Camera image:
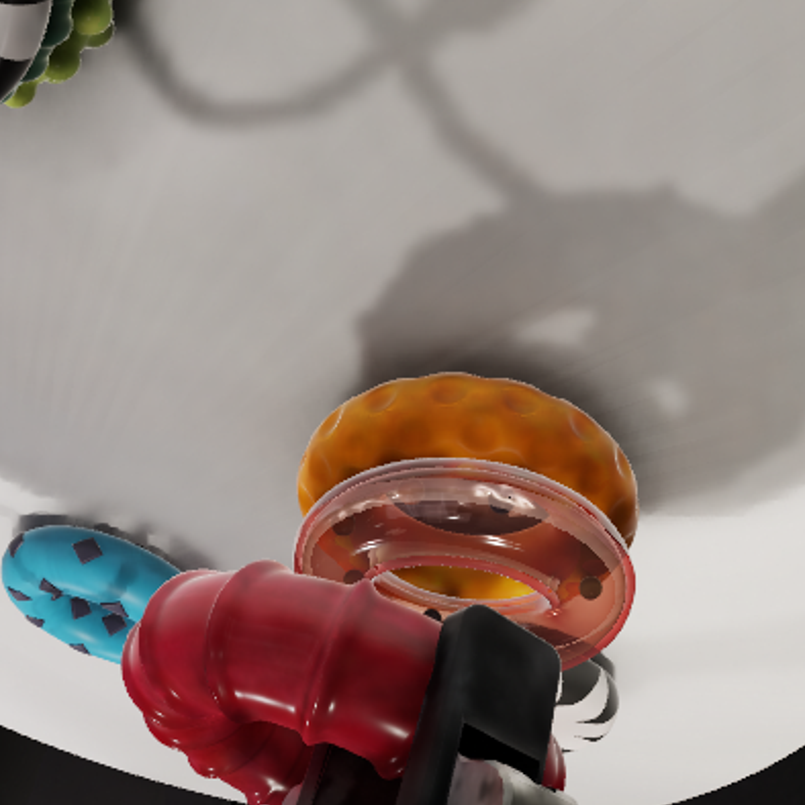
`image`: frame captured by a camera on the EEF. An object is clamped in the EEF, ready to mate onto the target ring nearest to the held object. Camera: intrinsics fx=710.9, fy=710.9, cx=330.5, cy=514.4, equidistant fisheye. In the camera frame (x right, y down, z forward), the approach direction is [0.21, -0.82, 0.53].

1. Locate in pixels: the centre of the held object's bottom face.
x=360, y=672

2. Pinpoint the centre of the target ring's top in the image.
x=455, y=627

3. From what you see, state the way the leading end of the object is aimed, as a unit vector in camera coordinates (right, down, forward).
[0.36, -0.73, 0.58]

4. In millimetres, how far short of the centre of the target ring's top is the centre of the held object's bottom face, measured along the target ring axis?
17 mm

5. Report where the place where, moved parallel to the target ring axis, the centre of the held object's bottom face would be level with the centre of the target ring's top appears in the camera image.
x=374, y=606

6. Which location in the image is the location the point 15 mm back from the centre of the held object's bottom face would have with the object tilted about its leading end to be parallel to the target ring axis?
x=346, y=736

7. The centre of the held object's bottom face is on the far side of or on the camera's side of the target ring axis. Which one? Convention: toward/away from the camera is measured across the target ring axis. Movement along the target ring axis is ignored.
camera's side

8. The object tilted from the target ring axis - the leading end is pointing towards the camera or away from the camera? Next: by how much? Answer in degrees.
away, 5 deg

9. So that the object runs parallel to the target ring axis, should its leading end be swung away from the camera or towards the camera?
towards

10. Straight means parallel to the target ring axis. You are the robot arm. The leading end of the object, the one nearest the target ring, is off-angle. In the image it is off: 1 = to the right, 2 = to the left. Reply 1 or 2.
1

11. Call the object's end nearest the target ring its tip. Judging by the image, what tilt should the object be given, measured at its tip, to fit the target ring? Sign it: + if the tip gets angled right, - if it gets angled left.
-9°
